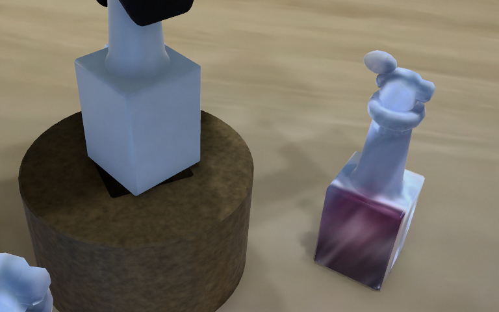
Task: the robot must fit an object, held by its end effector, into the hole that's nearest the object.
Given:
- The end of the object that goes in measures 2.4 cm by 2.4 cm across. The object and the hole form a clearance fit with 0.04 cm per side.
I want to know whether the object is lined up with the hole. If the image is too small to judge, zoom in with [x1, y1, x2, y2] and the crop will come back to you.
[40, 0, 290, 250]
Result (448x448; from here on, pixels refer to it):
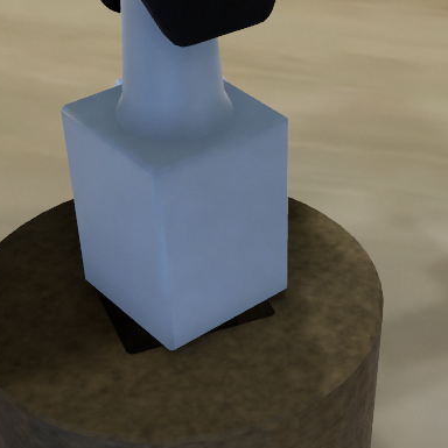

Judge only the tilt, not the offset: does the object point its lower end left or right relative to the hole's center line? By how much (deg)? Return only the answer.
Right, 1°

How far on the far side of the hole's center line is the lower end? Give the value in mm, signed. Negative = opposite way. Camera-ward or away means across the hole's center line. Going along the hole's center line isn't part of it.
0

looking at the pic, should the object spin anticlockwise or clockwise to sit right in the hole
clockwise

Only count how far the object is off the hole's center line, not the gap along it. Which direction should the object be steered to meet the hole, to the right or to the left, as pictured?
It should be steered to the left.

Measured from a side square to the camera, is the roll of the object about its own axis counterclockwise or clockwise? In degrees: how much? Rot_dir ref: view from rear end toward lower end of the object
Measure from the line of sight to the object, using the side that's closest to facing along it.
Counterclockwise, 35°

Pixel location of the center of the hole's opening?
(178, 289)

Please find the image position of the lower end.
(187, 285)

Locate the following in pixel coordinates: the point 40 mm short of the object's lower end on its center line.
(171, 67)

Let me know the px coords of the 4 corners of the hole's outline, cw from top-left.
(82, 264), (221, 231), (277, 314), (128, 355)

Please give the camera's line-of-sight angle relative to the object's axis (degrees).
51°

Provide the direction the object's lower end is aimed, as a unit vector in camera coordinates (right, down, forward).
[-0.06, 0.78, 0.63]

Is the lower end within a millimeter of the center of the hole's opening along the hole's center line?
Yes

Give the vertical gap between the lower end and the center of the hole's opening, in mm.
0 mm

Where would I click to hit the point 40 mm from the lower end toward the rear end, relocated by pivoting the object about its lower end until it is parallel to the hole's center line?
(175, 66)
